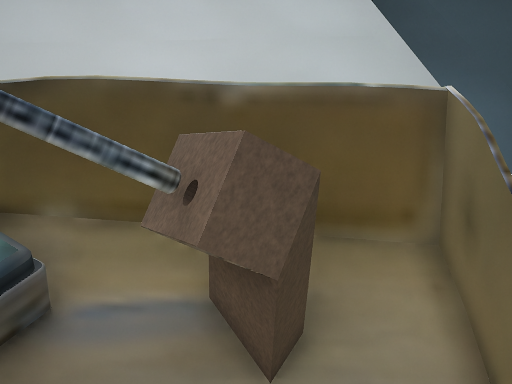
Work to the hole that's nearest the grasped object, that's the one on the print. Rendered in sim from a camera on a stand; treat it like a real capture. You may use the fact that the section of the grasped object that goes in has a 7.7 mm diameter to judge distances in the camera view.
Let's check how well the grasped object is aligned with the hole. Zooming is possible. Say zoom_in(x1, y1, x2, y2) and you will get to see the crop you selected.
zoom_in(80, 80, 230, 230)
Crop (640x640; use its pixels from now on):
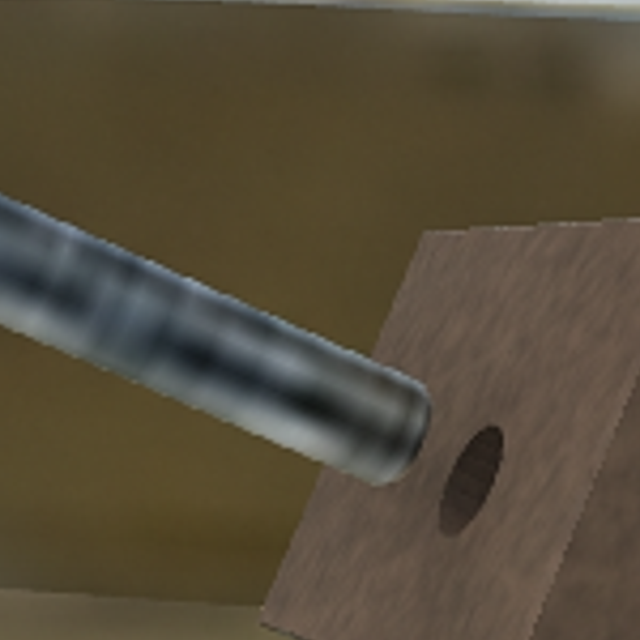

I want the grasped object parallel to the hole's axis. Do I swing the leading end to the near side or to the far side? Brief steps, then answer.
If it were straight, the grasped object would be seen about 71° from end-on
It's seen about 74° from end-on
Its tail end leans 74 - 71 = 3° to the far side, so its leading end points to the near side
So: Far side
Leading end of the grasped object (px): (411, 440)
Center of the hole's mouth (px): (470, 480)
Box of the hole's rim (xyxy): [438, 424, 503, 538]
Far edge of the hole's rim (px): (450, 471)
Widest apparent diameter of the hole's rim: 123 px
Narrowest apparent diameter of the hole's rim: 44 px
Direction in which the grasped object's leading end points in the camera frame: [0.84, 0.38, 0.38]
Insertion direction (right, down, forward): [0.81, 0.39, 0.44]
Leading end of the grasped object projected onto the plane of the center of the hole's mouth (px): (482, 472)
